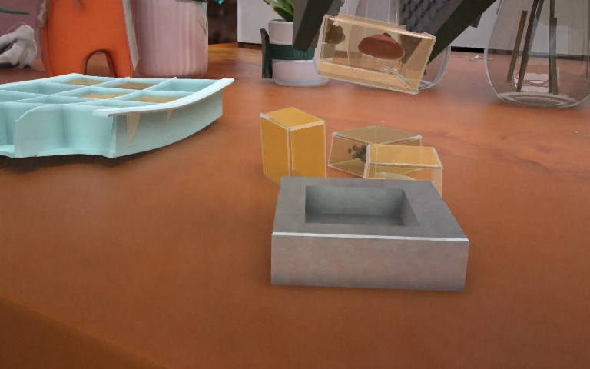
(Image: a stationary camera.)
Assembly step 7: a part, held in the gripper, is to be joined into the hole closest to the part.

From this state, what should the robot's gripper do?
Tilt the part's top 9° left, pivoting on its bottom. Twist it 2° clockwise, as seen from its top. Move the part 1 mm right and 4 mm toward the camera. Then push it straight in.
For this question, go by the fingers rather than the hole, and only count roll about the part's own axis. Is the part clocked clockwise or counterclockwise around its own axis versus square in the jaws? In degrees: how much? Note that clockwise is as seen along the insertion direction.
clockwise, 9°
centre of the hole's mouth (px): (358, 204)
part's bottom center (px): (361, 77)
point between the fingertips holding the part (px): (361, 21)
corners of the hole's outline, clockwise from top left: (305, 185), (402, 188), (420, 226), (304, 222)
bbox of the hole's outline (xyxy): [304, 185, 420, 226]
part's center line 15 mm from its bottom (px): (373, 24)
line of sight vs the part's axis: 83°
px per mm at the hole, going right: 3.3
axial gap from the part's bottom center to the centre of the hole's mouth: 37 mm
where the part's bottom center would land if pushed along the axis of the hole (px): (354, 200)
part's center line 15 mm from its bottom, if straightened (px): (364, 23)
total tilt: 9°
